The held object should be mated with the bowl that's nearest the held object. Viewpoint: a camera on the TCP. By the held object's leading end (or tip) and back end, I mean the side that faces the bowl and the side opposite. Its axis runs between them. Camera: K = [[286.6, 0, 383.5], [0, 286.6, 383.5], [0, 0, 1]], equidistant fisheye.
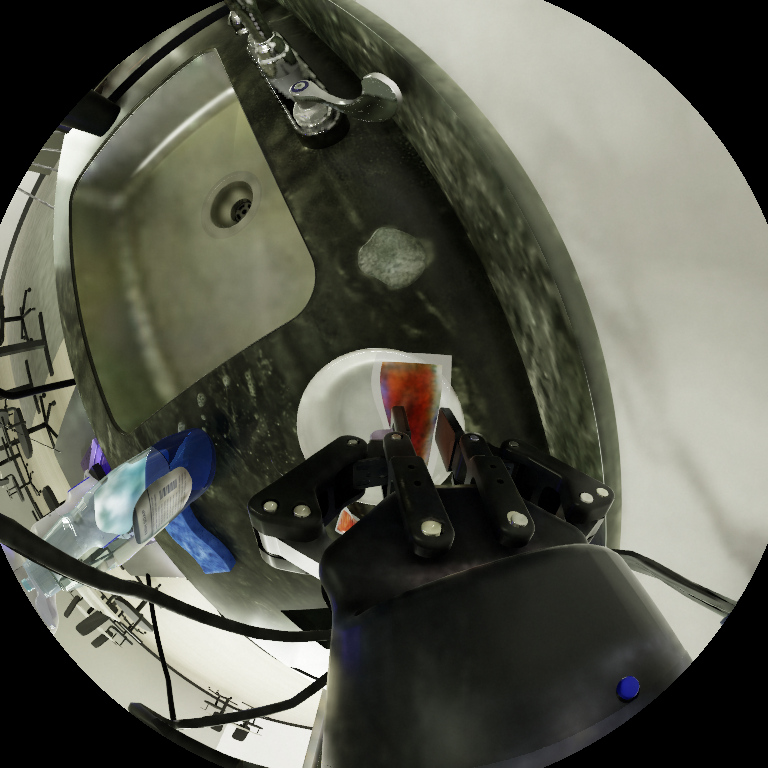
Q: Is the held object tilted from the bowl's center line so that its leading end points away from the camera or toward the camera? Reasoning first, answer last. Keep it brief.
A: If it were straight, the held object would be seen about 21° from end-on
It's seen about 24° from end-on
Its back end leans 24 - 21 = 3° away from the camera, so its leading end points toward the camera
Answer: toward
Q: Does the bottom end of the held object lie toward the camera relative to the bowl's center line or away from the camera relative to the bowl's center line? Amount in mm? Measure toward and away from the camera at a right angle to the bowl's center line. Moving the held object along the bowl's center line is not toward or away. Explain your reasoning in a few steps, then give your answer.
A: Leading end at (403, 427), bowl at (378, 435)
Gap along the axis ≈ 14.5 mm
Pushed straight in, it lands at (404, 419)
Its miss has a component of 20.1 px toward the camera
Scale that way ≈ 1.38 px/mm
Offset = 20.1 / 1.38 = 14.6 mm
Answer: toward, 14.6 mm
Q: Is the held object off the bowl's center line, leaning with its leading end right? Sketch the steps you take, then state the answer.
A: Leading end at (403, 427)
10 mm back along its center line: (405, 434)
If it were straight, that would be at (403, 433)
The difference has a component of 2.0 px right
At about 1.71 px/mm, that's 2.0 / 1.71 = 1.2 mm
Its back end leans asin(1.2 / 10) = 7° that way, so its leading end points left
Answer: no
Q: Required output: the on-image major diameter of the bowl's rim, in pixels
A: 162 px
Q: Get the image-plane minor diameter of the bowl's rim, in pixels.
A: 150 px
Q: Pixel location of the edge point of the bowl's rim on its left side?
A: (299, 420)
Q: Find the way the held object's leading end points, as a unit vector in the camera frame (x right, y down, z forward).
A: [-0.03, -0.26, 0.96]
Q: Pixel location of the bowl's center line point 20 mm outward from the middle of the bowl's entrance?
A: (375, 447)
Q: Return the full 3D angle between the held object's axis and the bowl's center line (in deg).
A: 7°
